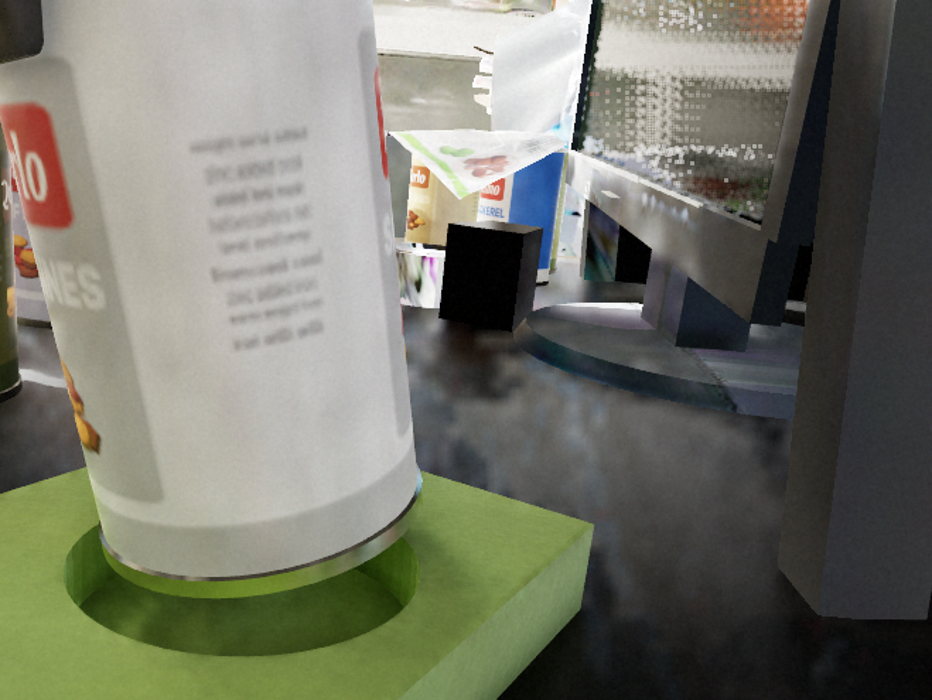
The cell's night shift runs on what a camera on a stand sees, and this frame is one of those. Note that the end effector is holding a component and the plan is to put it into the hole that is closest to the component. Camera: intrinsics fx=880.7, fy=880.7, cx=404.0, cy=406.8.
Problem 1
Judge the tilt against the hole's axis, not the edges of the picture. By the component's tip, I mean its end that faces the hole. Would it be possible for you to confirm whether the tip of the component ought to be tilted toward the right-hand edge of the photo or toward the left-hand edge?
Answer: It ought to be tilted toward the left-hand edge.
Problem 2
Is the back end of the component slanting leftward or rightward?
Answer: It slants leftward.
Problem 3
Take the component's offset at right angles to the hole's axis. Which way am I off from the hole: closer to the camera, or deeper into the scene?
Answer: Deeper into the scene.
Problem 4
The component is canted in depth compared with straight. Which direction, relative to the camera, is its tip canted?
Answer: Away from the camera
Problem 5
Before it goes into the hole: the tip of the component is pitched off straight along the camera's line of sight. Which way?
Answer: Away from the lens
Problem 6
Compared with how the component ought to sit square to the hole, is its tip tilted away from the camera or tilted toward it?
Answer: Away from the camera
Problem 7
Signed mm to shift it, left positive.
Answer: 2 mm
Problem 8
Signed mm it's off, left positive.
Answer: -2 mm
